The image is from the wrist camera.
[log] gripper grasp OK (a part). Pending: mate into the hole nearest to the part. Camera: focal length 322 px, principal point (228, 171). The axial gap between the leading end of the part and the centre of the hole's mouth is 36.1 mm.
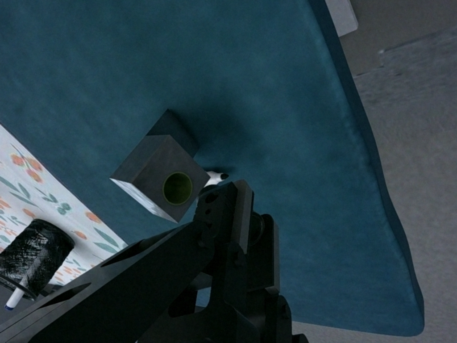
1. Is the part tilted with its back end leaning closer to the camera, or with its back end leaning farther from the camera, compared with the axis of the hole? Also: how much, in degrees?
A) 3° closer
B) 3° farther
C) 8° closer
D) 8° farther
C

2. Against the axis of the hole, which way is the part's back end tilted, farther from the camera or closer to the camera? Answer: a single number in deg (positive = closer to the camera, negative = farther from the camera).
8

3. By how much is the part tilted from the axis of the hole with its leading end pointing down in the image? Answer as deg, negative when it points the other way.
-13

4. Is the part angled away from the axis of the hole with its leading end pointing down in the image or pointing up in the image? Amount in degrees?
Up, 13°
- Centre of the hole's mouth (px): (177, 188)
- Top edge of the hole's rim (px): (181, 173)
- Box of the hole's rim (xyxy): [163, 172, 191, 203]
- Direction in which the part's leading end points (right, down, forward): [-0.45, -0.25, 0.86]
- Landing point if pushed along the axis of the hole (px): (177, 191)
